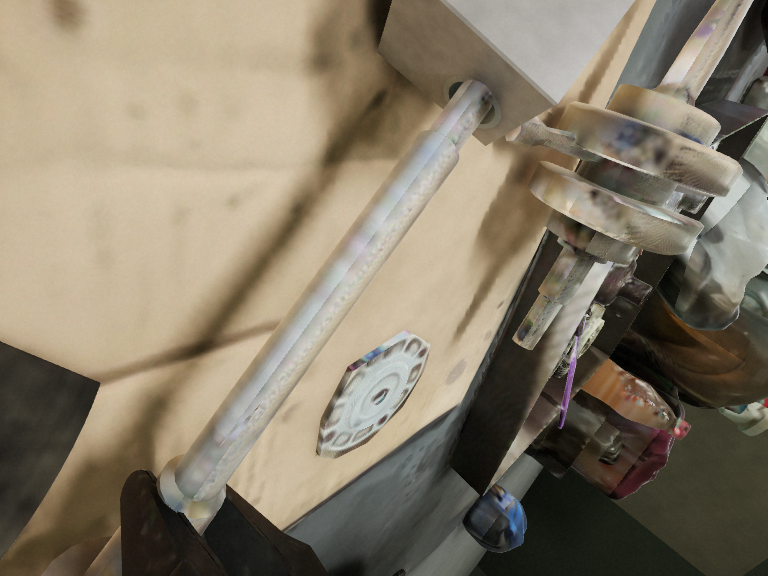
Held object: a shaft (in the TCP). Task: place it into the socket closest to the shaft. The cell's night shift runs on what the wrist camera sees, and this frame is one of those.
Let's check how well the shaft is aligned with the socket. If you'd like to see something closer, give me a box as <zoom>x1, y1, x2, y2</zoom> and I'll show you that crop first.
<zoom>300, 40, 610, 350</zoom>
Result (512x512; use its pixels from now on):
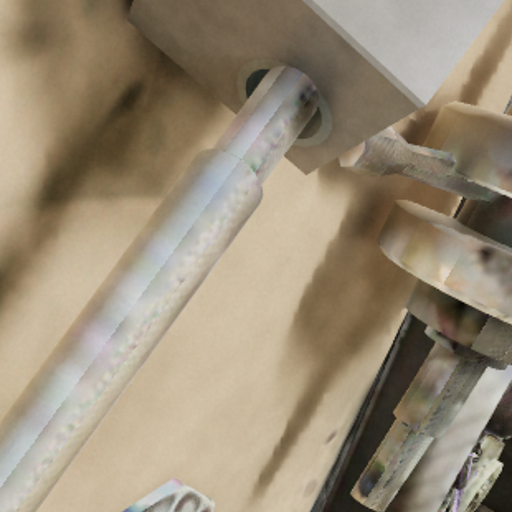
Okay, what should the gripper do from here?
Move the shaft 7.0 mm to the far side. Then guide it straight in.
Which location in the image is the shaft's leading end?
(291, 91)
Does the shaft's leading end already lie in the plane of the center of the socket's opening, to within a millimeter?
yes
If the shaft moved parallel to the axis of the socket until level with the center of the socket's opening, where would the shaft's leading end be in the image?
(294, 87)
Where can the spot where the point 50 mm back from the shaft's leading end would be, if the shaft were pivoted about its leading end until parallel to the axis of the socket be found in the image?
(89, 361)
